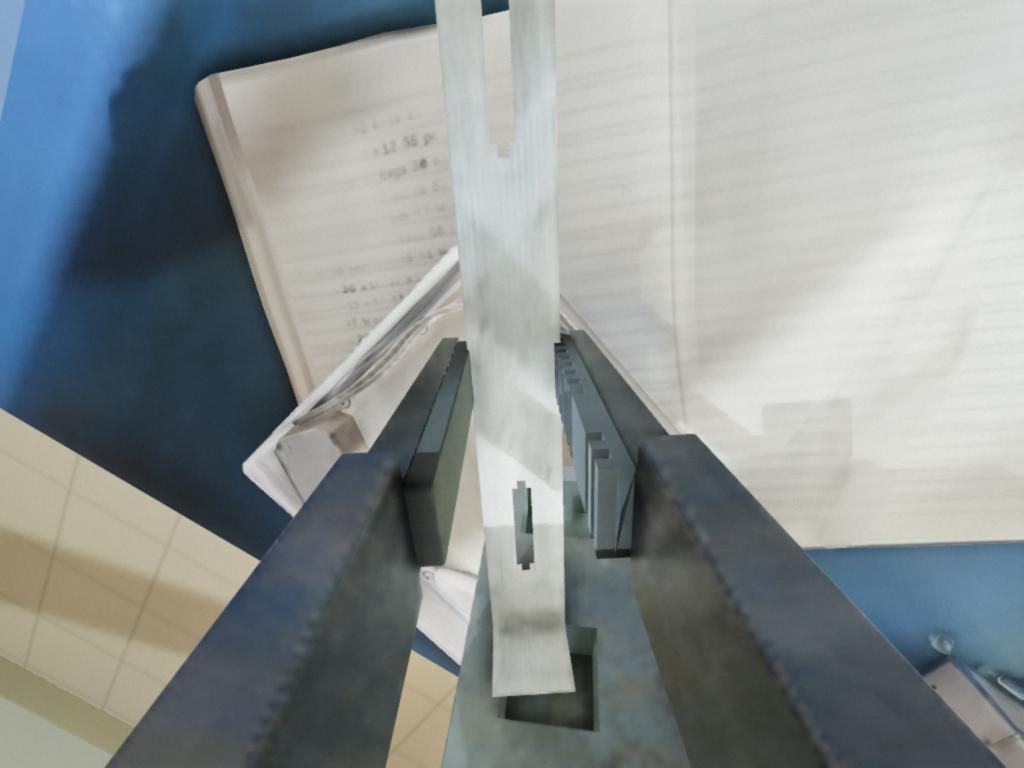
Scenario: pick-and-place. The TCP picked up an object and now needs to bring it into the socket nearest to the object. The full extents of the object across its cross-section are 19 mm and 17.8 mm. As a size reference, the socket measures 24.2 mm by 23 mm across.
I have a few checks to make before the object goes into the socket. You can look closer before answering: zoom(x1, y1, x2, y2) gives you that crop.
zoom(340, 338, 770, 768)
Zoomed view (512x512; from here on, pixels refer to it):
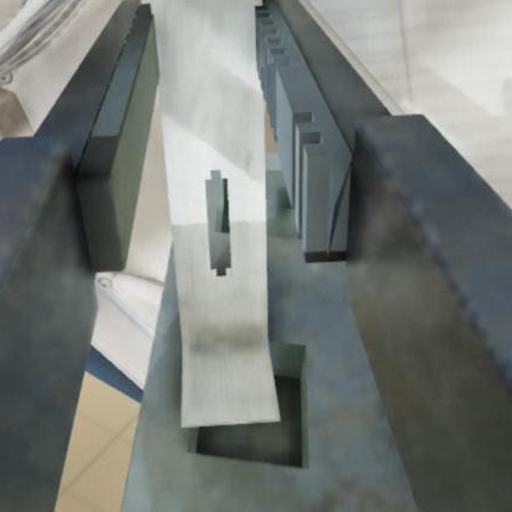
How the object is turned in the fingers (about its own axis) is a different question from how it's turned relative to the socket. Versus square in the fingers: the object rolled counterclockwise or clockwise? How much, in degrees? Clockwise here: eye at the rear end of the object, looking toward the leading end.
1° counterclockwise
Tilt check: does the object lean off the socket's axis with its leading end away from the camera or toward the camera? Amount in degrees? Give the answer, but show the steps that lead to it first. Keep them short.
Leading end at (227, 381)
50 mm back along its center line: (216, 174)
If it were straight, that would be at (220, 246)
The difference has a component of 80.6 px away from the camera
At about 5.27 px/mm, that's 80.6 / 5.27 = 15.3 mm
Its rear end leans asin(15.3 / 50) = 18° that way, so its leading end points toward the camera
So: 18° toward
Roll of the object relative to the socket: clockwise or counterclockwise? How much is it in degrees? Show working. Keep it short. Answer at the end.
Across its leading end, its midline runs from (182, 383) to (273, 378)
Matched to the socket, that would run from (182, 376) to (273, 385)
So it's rolled about 9° counterclockwise
So: 9° counterclockwise
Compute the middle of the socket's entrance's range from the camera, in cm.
13.4 cm
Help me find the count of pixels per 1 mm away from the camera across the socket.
5.3
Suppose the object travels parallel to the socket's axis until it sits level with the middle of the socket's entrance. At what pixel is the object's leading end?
(228, 394)
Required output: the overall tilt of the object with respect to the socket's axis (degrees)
18
